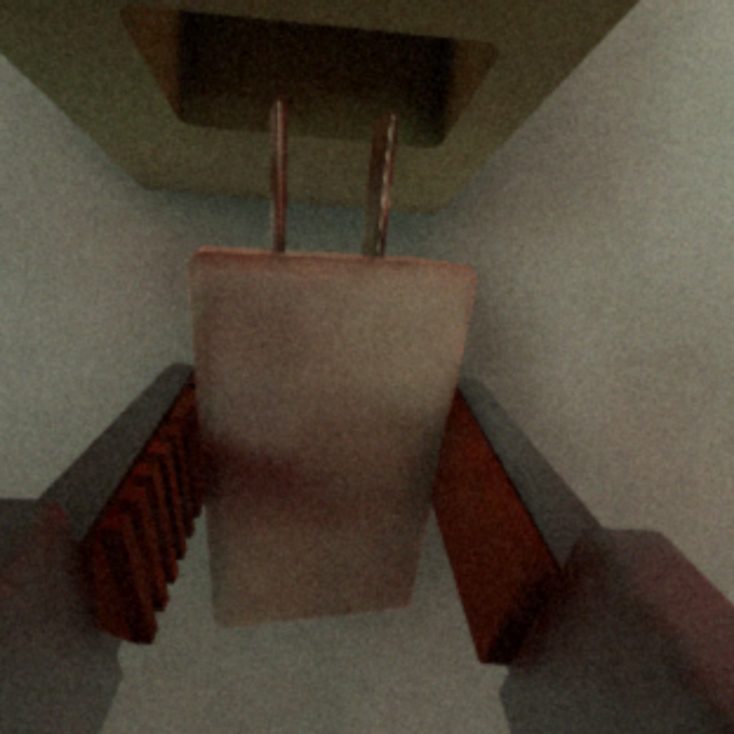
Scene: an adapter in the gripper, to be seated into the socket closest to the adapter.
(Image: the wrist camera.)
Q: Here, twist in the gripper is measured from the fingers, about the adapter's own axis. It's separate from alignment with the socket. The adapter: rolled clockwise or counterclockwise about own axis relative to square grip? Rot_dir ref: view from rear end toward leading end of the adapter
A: Clockwise
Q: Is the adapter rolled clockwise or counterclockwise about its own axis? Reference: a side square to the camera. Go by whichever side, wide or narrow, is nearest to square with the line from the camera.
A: Clockwise
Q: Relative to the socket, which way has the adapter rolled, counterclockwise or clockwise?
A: Clockwise
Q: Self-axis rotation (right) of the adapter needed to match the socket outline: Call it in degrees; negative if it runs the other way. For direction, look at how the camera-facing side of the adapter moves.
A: -11
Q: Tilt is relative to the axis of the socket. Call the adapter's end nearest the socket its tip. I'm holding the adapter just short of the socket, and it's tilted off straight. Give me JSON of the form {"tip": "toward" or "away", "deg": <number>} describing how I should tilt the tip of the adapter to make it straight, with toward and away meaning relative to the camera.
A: {"tip": "away", "deg": 12}
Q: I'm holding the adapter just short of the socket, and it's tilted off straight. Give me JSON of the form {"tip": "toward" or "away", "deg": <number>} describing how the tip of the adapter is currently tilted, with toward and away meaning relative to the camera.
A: {"tip": "toward", "deg": 12}
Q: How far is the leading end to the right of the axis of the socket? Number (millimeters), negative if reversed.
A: 2.7
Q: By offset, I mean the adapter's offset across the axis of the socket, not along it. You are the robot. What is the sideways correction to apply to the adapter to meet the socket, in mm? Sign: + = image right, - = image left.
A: -2.7 mm
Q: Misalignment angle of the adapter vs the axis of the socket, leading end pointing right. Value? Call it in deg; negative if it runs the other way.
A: -1
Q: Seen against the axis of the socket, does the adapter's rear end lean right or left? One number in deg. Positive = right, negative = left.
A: 1
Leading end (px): (334, 108)
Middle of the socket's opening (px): (311, 92)
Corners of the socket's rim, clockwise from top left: (110, 2), (506, 44), (438, 149), (181, 124)
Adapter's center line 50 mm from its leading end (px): (312, 488)
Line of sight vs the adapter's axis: 79°
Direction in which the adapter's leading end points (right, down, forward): [0.06, -0.88, -0.47]
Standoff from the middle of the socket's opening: 1.3 mm
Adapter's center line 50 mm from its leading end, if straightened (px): (304, 518)
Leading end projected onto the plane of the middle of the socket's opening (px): (335, 94)
